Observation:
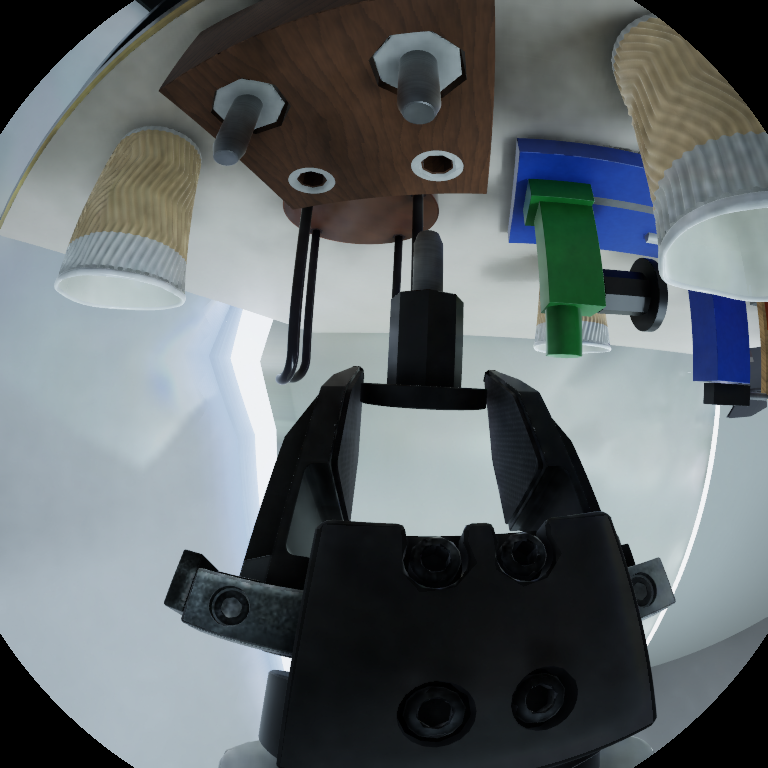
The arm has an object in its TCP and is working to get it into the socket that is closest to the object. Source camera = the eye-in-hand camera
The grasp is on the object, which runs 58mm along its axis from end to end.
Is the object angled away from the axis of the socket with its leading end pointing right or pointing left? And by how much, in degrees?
0°

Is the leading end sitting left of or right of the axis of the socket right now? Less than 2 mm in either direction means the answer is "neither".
Left

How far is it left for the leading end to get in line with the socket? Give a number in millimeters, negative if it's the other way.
-3.5

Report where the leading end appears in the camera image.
(428, 234)

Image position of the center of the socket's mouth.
(437, 166)

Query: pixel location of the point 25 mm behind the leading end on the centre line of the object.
(427, 302)

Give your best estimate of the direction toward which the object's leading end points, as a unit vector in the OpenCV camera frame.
[0.05, -1.00, 0.00]

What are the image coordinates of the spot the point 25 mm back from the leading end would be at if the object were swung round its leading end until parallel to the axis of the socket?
(427, 302)

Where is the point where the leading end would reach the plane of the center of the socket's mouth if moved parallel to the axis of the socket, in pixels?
(428, 165)
